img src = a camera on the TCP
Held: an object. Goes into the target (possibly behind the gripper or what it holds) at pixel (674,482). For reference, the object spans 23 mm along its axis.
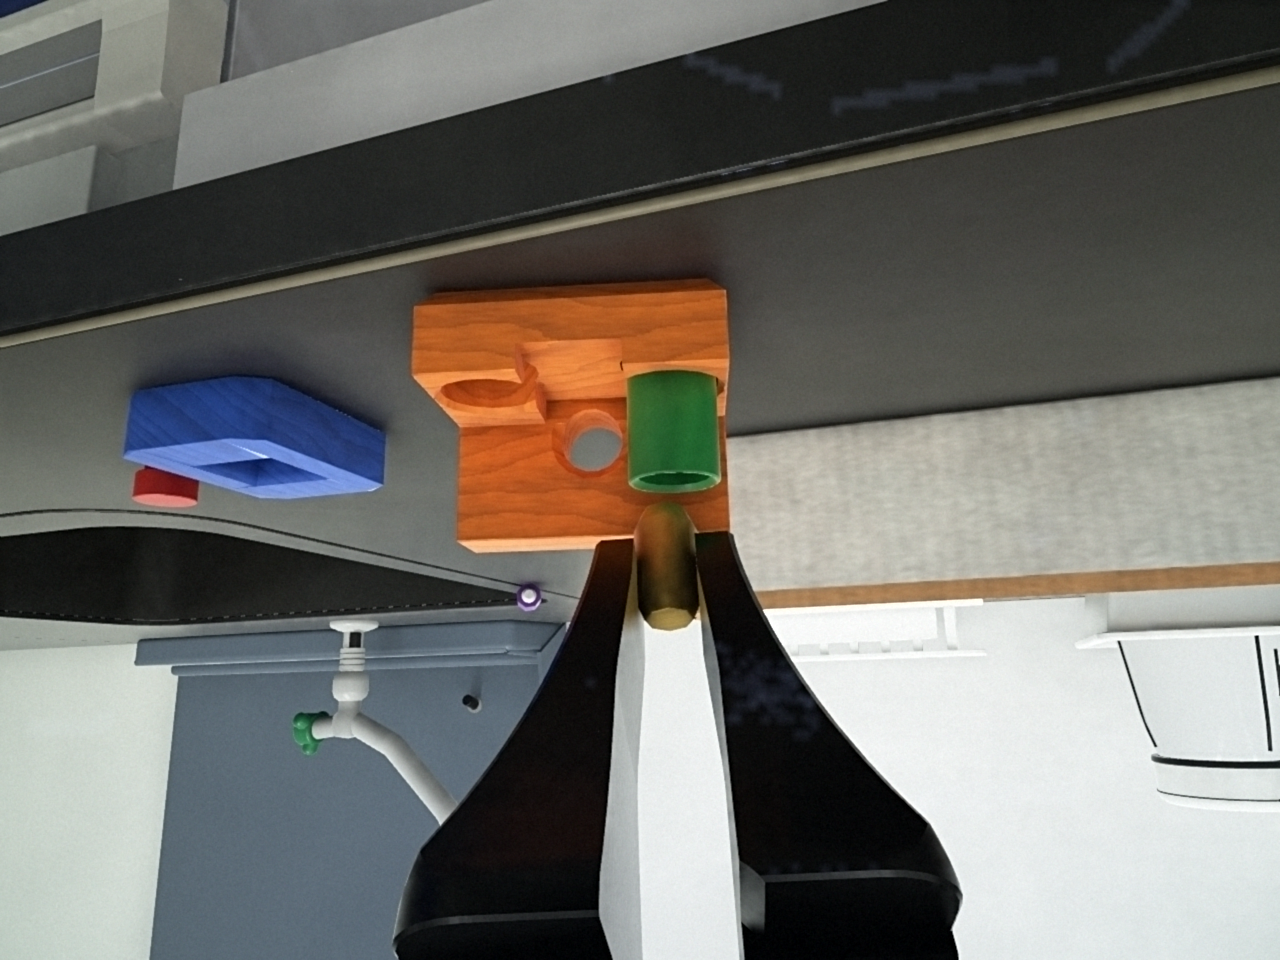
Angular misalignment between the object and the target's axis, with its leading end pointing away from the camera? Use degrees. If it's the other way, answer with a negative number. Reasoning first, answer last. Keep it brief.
If it were straight, the object would be seen about 79° from end-on
It's seen about 54° from end-on
Its tail end leans 79 - 54 = 25° closer to the camera, so its leading end points farther from the camera
Final answer: 25
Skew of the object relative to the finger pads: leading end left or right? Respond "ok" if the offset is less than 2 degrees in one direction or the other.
ok
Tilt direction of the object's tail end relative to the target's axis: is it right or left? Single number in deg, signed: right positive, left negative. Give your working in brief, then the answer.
Leading end at [664, 513]
20 mm back along its center line: [668, 605]
If it were straight, that would be at [667, 619]
The difference has a component of 2.0 px right
At about 5.5 px/mm, that's 2.0 / 5.5 = 0.4 mm
Its tail end leans asin(0.4 / 20) = 1° that way, so its leading end points left
Final answer: 1
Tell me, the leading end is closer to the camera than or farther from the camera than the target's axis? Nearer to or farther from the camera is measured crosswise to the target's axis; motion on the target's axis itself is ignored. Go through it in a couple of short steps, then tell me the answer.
Leading end at [664, 513], target at [674, 482]
Gap along the axis ≈ 6.5 mm
Pushed straight in, it lands at [663, 481]
Its miss has a component of 2.0 px closer to the camera
Scale that way ≈ 1.2 px/mm
Offset = 2.0 / 1.2 = 1.7 mm
Final answer: Closer
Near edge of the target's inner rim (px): [674, 473]
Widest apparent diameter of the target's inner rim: 78 px
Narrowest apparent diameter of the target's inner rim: 18 px
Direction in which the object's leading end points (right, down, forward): [-0.02, -0.79, 0.61]
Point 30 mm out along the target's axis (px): [679, 638]
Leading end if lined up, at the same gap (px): [675, 515]
